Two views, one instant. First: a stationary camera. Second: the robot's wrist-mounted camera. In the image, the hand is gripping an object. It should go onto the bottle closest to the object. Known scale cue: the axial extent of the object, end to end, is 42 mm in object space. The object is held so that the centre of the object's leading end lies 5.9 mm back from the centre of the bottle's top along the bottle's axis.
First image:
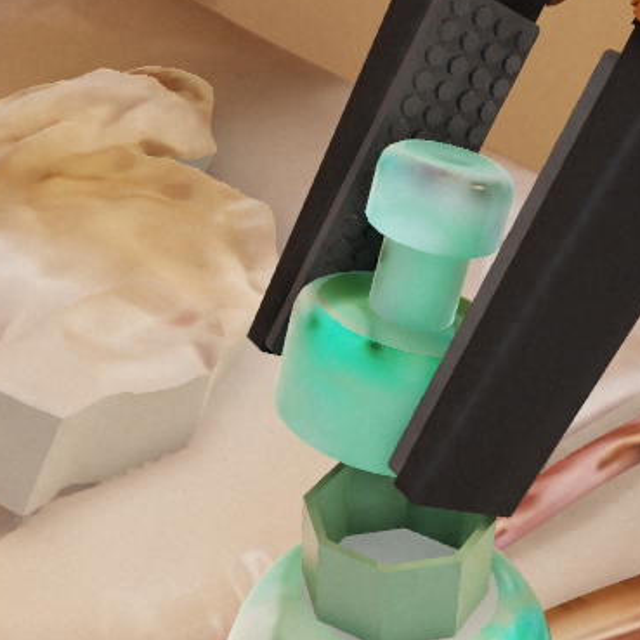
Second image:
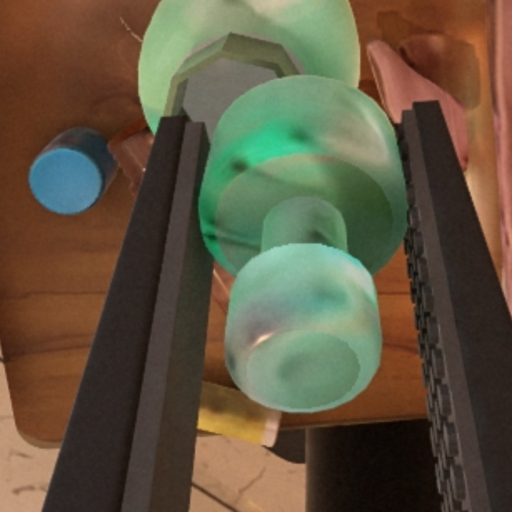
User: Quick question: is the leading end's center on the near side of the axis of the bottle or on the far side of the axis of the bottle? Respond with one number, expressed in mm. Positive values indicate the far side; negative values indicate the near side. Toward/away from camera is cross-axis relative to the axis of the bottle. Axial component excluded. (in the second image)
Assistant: 1.7
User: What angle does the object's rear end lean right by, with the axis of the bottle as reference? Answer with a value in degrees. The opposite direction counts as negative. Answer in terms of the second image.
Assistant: 3
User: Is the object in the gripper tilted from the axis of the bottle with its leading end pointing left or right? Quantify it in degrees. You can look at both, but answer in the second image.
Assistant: left, 3°
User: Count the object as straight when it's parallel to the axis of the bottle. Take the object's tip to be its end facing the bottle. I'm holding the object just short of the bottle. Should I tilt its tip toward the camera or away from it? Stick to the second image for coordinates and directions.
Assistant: Away from the camera.
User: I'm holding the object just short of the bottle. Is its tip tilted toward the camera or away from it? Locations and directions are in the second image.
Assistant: Toward the camera.
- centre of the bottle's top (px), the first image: (398, 507)
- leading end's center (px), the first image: (381, 419)
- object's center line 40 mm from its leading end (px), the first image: (448, 172)
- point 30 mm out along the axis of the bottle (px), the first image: (410, 329)
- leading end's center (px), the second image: (304, 155)
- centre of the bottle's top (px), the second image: (233, 121)
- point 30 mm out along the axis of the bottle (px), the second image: (207, 199)
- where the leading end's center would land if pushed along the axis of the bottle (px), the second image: (304, 142)
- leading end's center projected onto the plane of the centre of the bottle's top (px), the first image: (379, 450)
